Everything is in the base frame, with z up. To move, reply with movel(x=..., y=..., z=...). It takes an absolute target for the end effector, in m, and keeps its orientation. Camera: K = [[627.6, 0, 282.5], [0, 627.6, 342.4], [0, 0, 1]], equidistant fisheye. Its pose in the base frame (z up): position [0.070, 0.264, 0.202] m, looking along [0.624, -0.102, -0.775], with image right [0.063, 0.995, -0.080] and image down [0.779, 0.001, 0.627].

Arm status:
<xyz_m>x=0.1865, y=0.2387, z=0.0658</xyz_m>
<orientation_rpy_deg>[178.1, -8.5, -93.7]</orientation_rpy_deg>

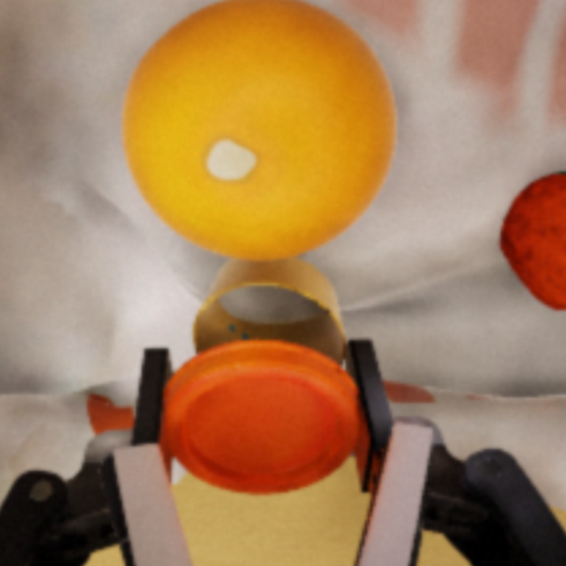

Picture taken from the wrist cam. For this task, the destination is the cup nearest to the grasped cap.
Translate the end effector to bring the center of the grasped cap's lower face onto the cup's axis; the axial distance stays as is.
movel(x=0.1859, y=0.2380, z=0.0658)
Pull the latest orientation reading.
[178.1, -8.5, -93.7]
